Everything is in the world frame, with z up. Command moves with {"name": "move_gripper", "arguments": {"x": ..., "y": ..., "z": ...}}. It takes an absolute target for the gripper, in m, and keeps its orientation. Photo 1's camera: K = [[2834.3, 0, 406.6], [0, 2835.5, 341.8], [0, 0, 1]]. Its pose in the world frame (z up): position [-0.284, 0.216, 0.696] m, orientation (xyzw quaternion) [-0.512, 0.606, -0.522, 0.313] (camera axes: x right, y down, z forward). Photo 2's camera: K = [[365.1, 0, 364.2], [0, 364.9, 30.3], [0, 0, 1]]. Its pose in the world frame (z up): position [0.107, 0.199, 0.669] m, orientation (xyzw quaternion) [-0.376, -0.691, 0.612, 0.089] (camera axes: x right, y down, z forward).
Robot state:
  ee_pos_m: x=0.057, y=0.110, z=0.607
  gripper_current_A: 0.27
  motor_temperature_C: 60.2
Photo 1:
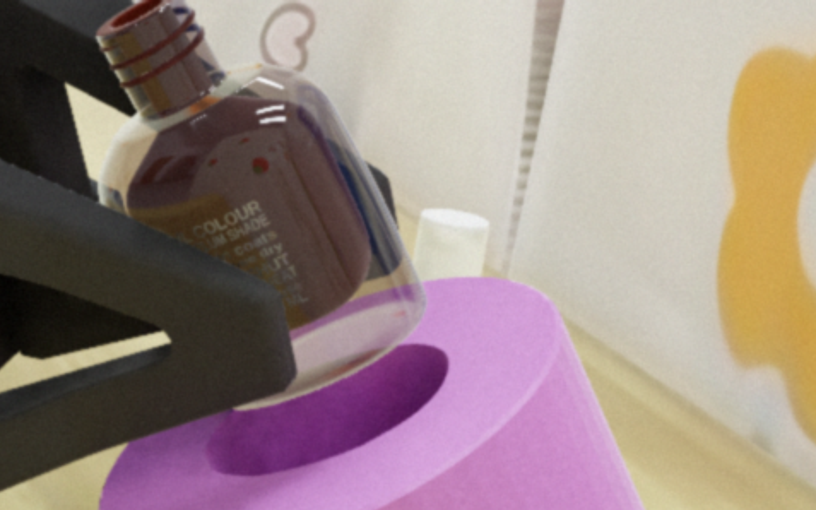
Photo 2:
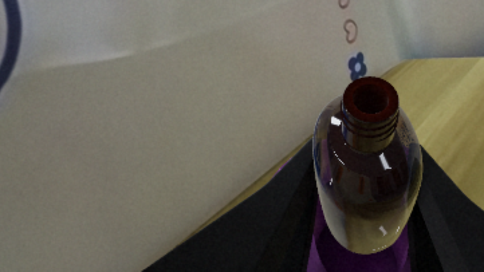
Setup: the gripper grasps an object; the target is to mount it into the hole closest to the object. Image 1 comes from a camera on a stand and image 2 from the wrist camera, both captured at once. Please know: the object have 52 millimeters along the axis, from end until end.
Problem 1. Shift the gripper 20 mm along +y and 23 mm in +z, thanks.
{"name": "move_gripper", "arguments": {"x": 0.057, "y": 0.130, "z": 0.630}}

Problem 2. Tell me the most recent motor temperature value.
60.2 C
